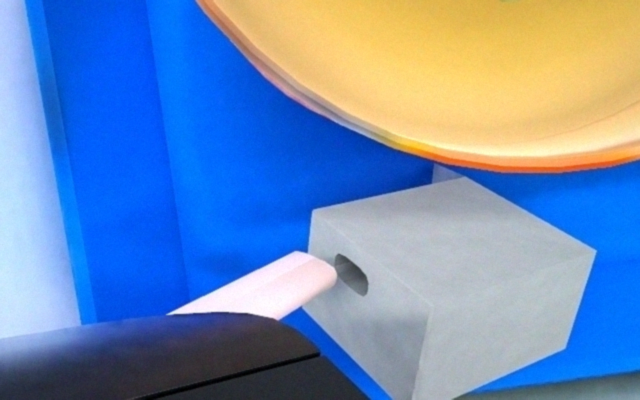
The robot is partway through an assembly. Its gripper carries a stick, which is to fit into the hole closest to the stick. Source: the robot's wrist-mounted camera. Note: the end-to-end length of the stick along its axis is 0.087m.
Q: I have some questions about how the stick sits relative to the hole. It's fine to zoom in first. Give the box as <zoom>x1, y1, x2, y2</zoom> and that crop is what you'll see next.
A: <zoom>110, 90, 420, 400</zoom>
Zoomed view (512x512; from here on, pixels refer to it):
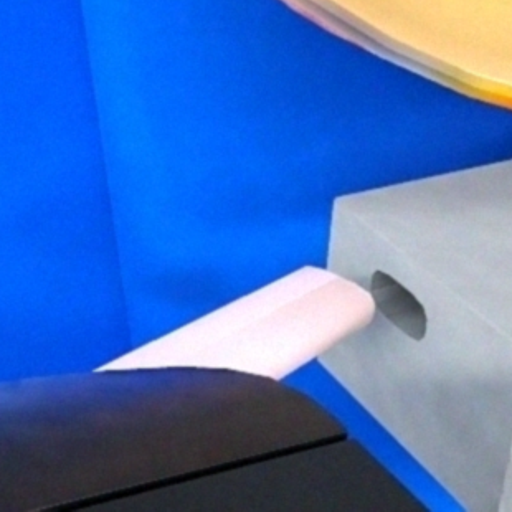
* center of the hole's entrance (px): (397,304)
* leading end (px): (341,292)
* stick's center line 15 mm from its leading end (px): (279,326)
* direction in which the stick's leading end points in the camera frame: [0.49, -0.19, 0.85]
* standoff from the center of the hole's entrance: 7.8 mm
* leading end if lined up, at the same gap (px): (349,318)
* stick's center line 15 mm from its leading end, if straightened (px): (241,319)
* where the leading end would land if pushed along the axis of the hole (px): (389,279)

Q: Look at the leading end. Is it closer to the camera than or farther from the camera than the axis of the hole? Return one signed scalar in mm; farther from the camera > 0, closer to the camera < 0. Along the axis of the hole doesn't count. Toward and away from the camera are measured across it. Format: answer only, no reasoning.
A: 0.2

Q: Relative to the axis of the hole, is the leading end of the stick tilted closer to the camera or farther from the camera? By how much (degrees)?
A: 26° farther

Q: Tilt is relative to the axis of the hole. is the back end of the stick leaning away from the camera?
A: no
